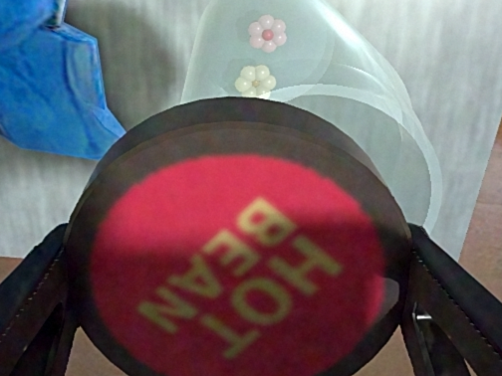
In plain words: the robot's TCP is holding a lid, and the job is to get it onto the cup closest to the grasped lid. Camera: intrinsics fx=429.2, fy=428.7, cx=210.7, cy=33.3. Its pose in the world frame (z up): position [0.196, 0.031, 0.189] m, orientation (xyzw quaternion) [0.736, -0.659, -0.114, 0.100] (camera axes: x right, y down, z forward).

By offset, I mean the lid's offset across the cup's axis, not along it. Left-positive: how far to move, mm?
-19 mm

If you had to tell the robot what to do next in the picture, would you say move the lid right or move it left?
I'd say move it right.

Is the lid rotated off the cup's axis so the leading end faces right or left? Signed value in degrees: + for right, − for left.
-1

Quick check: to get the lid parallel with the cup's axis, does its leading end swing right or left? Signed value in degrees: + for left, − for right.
-1

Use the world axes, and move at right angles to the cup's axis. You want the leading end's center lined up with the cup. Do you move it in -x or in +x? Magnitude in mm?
+x, 8 mm

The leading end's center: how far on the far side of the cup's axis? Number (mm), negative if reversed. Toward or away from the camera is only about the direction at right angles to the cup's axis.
4

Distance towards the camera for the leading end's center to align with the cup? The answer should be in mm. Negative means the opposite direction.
4

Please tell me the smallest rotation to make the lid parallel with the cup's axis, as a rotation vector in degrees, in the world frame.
[0, -1, 0]

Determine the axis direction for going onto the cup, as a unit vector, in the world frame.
[0.00, 0.00, -1.00]

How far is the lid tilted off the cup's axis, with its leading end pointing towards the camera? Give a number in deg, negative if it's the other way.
-1

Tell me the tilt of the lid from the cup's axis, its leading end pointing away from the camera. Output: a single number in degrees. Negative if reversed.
1

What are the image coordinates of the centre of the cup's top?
(310, 201)

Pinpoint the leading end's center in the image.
(234, 240)

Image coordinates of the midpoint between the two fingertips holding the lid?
(234, 243)

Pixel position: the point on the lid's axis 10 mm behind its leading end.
(235, 277)

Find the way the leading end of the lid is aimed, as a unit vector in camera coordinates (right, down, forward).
[0.03, -0.28, 0.96]

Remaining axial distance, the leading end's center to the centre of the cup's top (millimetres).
6 mm

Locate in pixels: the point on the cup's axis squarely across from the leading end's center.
(315, 219)

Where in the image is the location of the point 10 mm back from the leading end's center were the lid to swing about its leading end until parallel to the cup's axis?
(235, 277)

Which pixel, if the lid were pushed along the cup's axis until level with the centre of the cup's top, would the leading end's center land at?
(234, 222)
